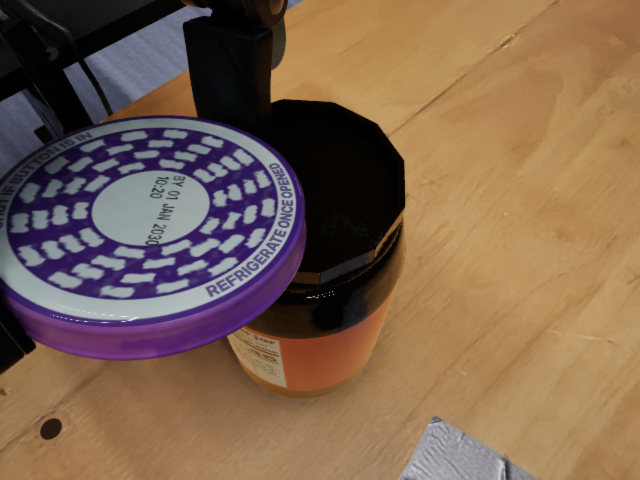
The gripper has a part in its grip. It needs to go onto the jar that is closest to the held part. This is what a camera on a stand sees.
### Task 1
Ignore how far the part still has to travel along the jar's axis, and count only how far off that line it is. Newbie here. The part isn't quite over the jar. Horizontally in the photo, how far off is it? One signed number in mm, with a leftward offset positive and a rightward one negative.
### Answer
+36.8 mm
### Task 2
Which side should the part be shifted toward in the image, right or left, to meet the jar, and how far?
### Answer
Right, 36.8 mm
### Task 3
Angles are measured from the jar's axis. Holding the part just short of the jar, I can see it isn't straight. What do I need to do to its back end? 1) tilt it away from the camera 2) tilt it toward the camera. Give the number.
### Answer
2
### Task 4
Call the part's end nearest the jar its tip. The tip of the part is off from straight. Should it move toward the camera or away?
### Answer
away
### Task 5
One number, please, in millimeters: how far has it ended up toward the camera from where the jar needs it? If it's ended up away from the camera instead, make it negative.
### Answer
+16.0 mm
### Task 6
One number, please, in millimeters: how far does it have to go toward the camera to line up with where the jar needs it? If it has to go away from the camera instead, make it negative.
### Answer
-16.0 mm
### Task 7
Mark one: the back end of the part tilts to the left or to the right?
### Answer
right
